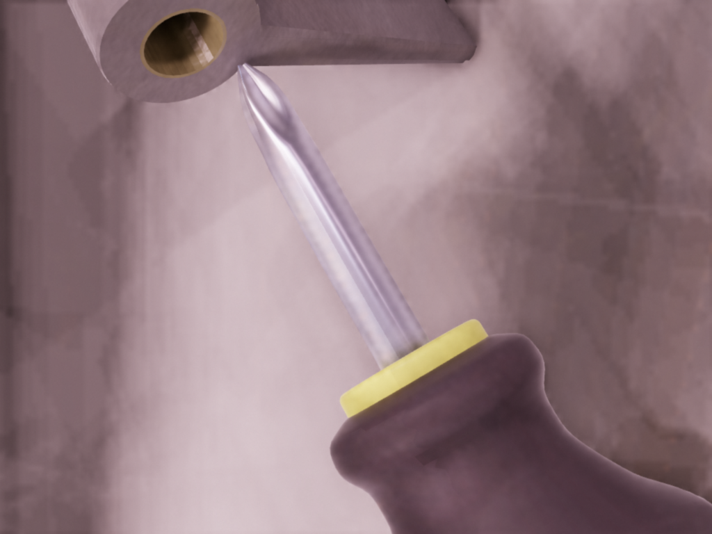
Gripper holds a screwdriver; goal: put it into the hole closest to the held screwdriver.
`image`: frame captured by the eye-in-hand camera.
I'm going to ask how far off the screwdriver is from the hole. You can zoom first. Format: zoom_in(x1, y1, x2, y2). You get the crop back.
zoom_in(70, 0, 410, 340)
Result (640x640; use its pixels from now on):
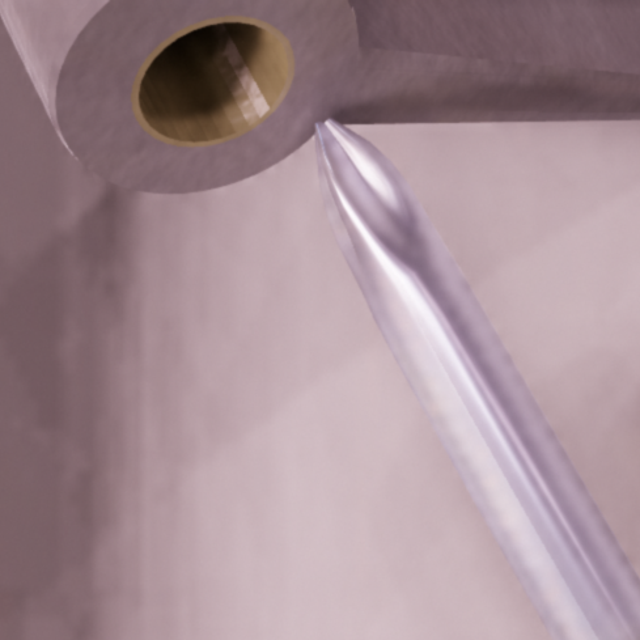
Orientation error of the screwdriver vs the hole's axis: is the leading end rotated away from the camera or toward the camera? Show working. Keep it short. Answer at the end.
If it were straight, the screwdriver would be seen about 54° from end-on
It's seen about 57° from end-on
Its back end leans 57 - 54 = 3° away from the camera, so its leading end points toward the camera
Final answer: Toward
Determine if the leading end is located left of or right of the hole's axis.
Right
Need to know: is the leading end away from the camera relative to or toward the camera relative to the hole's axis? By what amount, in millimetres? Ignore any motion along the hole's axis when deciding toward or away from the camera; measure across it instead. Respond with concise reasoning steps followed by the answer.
Leading end at (323, 126), hole at (216, 85)
Gap along the axis ≈ 0.8 mm
Pushed straight in, it lands at (318, 117)
Its miss has a component of 75.8 px away from the camera
Scale that way ≈ 11.33 px/mm
Offset = 75.8 / 11.33 = 6.7 mm
Final answer: Away, 6.7 mm
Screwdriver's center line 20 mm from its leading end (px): (473, 392)
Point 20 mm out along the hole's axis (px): (370, 371)
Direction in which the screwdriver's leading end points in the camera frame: [-0.48, -0.85, 0.19]
